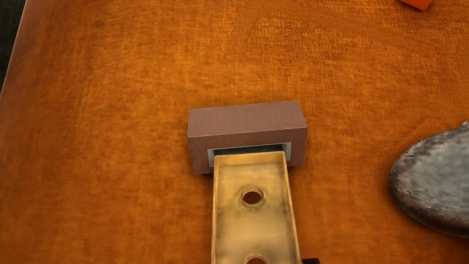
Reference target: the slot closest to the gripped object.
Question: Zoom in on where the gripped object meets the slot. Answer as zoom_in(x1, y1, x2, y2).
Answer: zoom_in(120, 54, 330, 264)
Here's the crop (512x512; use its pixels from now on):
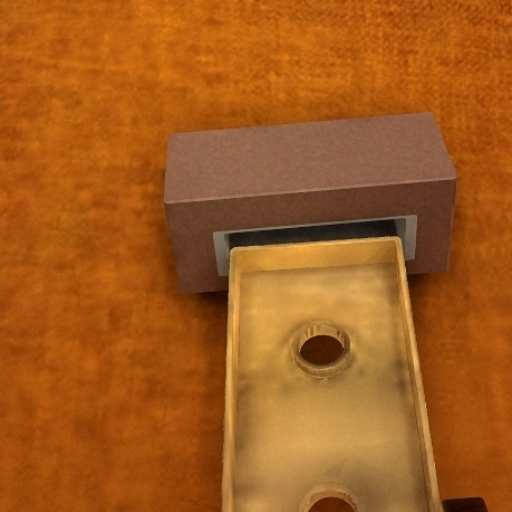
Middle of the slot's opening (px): (316, 246)
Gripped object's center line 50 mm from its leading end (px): (326, 451)
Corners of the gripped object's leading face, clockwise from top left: (229, 246), (400, 234), (400, 261), (235, 272)
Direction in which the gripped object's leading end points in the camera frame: [-0.01, -0.71, 0.70]
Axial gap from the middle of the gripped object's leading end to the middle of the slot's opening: 3.1 mm
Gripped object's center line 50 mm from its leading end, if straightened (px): (341, 432)
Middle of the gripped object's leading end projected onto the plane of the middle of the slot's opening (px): (314, 245)
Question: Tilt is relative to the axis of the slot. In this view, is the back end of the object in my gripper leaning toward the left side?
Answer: Yes
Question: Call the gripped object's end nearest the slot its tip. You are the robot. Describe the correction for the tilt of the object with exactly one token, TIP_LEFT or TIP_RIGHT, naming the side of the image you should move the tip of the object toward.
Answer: TIP_LEFT
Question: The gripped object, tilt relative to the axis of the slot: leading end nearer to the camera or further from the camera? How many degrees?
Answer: Nearer, 7°
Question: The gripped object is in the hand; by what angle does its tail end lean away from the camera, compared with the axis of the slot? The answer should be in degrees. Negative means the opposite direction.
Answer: 7
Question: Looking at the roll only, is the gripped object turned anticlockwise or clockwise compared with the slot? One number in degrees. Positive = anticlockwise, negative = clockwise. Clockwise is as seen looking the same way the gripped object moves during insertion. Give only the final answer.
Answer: 2
